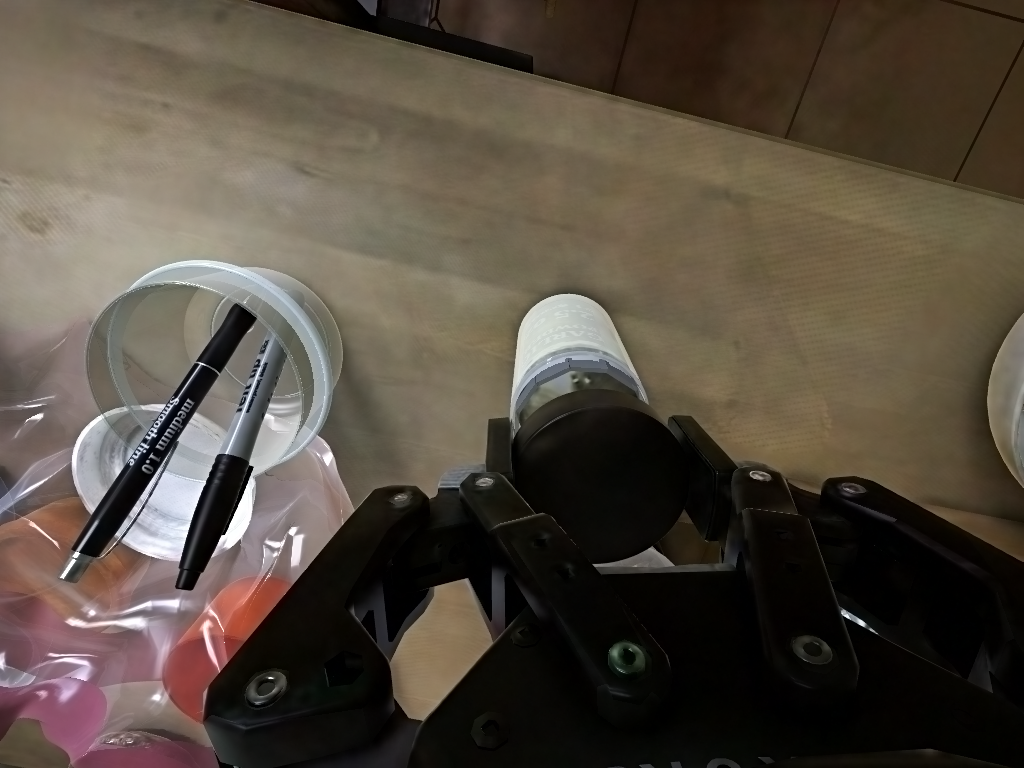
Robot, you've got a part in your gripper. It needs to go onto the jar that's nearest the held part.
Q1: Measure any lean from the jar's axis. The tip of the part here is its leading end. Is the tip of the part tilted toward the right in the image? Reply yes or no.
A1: no
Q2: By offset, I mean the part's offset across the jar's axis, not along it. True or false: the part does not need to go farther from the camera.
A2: True
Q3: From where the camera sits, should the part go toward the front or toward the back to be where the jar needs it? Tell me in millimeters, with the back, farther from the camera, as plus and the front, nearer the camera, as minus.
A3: -4.3 mm
